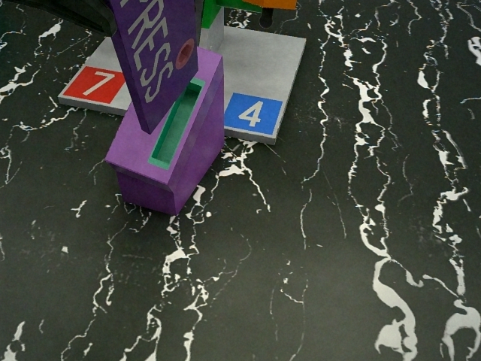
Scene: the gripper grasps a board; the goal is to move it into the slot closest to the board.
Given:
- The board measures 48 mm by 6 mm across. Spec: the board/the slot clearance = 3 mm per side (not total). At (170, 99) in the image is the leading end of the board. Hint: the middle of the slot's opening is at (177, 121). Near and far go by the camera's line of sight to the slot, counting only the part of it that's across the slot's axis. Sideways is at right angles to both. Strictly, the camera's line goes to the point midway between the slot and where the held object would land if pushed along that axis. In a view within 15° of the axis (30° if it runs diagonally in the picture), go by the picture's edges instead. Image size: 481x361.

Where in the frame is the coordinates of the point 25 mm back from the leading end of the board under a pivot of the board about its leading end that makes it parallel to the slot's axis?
(163, 81)
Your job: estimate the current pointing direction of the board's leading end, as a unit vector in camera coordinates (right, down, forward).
[-0.05, 0.33, 0.94]
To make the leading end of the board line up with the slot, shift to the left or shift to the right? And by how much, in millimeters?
1.2 mm left
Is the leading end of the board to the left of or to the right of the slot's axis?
Right
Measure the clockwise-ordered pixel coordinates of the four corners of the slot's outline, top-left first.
(184, 80), (202, 86), (169, 164), (151, 157)
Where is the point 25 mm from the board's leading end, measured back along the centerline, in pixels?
(166, 75)
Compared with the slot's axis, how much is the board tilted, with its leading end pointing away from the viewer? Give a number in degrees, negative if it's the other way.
-7
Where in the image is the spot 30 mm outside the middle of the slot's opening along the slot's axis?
(170, 104)
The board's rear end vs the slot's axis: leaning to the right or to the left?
Right
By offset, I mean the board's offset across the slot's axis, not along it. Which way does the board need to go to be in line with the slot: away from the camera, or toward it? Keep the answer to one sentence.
It needs to go toward the camera.
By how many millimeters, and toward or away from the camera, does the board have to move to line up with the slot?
1.4 mm toward the camera.
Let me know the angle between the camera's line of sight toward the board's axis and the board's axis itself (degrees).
29
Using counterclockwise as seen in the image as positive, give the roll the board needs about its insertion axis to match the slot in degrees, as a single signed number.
10
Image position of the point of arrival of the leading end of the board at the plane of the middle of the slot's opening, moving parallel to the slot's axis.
(178, 118)
